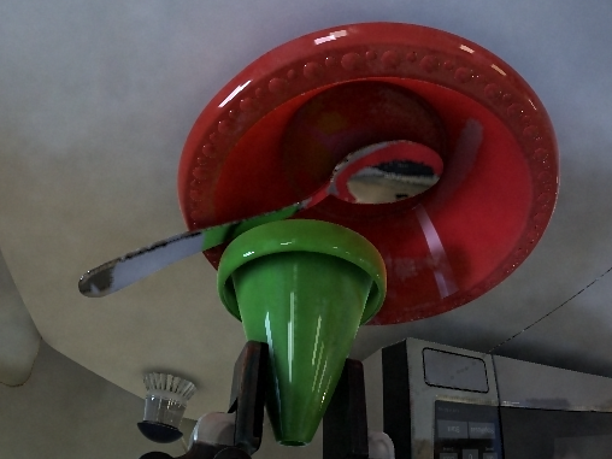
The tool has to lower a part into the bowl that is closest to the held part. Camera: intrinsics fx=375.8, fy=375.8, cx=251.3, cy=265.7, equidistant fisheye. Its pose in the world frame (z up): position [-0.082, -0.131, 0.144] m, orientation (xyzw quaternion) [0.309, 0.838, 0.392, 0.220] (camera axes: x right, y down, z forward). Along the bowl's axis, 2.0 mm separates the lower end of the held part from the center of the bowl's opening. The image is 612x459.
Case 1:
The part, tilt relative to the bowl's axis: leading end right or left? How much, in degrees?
1° left
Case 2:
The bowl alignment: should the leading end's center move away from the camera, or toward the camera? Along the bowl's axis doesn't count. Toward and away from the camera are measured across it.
Toward
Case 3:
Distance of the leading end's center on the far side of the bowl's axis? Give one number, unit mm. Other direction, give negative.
23
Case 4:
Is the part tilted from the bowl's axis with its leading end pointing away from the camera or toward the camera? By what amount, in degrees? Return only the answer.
0°
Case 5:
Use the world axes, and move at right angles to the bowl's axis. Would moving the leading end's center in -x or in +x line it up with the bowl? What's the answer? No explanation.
-x
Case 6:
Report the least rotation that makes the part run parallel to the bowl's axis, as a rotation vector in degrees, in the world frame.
[0, 1, 0]
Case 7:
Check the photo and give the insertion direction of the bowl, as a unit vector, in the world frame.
[0.00, 0.00, -1.00]
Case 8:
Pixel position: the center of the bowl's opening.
[376, 234]
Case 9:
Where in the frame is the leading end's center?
[302, 276]
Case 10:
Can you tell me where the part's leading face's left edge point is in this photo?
[222, 278]
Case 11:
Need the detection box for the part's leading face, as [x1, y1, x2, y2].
[219, 216, 384, 317]
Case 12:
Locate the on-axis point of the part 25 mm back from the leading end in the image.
[300, 328]
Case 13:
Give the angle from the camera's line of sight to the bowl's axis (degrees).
48
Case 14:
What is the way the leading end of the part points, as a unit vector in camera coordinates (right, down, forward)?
[0.11, -0.79, 0.61]
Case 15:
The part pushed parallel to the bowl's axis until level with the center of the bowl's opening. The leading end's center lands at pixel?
[302, 272]
